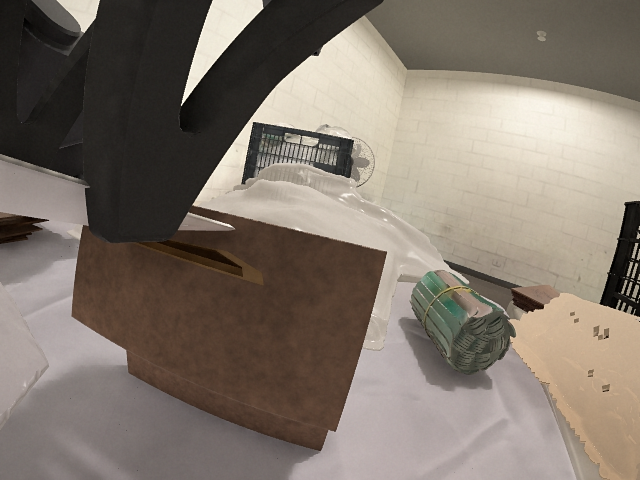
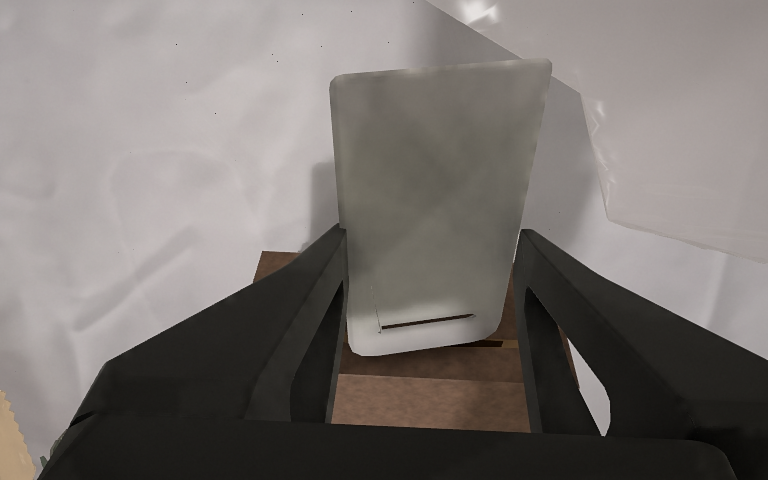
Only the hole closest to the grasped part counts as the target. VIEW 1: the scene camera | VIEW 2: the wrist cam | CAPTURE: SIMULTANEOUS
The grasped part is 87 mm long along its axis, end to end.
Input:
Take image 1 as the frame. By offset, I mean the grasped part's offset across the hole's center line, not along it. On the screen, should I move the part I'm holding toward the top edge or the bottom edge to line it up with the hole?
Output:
bottom
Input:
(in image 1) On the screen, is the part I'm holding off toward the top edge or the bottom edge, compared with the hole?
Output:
top
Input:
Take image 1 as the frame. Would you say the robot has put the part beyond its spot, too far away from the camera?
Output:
No
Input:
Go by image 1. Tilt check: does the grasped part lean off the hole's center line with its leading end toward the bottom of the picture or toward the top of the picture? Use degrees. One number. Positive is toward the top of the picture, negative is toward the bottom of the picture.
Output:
-0.6
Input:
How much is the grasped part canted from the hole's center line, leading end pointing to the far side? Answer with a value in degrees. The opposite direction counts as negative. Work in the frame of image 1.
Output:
1.4
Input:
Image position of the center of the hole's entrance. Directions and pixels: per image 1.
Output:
(172, 246)
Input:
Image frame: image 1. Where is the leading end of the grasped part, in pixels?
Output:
(171, 228)
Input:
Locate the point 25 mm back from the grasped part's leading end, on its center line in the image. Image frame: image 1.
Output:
(108, 217)
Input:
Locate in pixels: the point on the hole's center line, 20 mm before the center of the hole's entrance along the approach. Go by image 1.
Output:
(125, 242)
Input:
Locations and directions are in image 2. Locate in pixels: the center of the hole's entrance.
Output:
(425, 343)
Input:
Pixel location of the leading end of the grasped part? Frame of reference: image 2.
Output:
(424, 349)
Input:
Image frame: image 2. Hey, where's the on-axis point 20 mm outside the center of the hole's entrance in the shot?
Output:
(430, 297)
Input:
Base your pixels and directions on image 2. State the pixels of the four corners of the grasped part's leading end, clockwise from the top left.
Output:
(363, 357), (483, 340), (483, 342), (364, 359)
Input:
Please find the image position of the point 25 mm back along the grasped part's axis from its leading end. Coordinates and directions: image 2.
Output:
(429, 291)
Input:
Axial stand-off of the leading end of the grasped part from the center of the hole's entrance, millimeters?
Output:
3.1 mm
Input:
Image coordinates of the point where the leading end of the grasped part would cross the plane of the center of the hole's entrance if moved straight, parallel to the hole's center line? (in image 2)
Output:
(423, 356)
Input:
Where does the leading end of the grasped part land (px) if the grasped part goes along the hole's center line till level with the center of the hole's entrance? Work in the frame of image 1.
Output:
(177, 229)
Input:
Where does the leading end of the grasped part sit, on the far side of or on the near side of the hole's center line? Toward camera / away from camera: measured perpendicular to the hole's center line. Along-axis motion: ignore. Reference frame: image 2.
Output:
Near side
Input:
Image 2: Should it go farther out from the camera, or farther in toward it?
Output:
Farther out from the camera, 4.9 mm.
